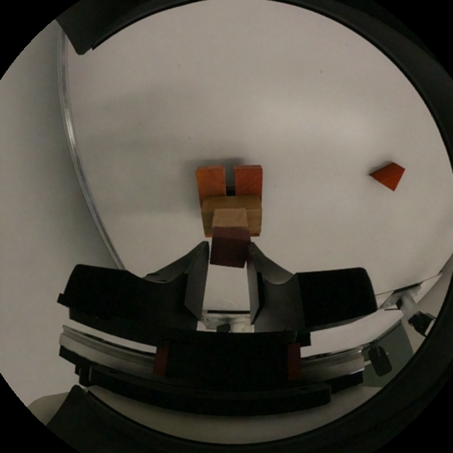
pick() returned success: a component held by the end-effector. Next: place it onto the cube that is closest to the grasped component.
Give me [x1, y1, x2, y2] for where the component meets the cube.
[190, 190, 290, 290]
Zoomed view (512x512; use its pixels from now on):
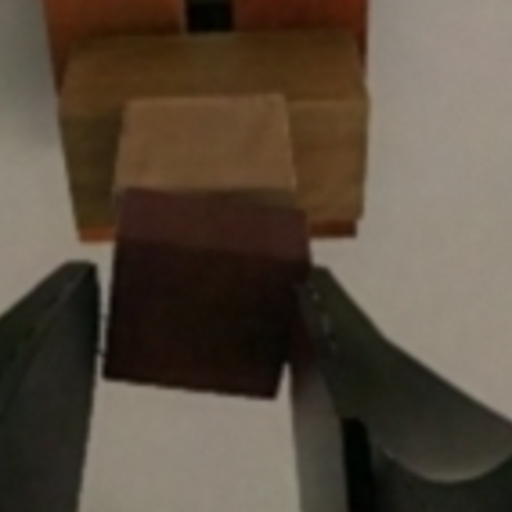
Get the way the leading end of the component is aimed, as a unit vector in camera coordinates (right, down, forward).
[0.04, -0.52, 0.85]
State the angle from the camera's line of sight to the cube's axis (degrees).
40.7°
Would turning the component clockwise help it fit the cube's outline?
No.
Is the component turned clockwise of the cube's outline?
Yes.
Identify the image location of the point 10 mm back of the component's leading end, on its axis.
(202, 307)
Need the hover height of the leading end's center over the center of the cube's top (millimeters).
2.4 mm
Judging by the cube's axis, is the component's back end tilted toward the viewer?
yes
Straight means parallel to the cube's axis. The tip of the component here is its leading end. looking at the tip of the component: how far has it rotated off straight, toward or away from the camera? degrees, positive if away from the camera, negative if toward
+5.0°
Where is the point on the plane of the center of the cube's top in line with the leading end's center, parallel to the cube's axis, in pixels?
(203, 260)
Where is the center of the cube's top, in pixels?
(207, 260)
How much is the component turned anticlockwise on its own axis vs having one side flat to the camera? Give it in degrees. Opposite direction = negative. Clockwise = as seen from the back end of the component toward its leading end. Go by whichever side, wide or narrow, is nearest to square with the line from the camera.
-6.0
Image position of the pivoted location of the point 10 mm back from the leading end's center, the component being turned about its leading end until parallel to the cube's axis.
(202, 311)
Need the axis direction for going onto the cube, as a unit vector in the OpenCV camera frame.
[0.03, -0.59, 0.81]
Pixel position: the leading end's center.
(203, 269)
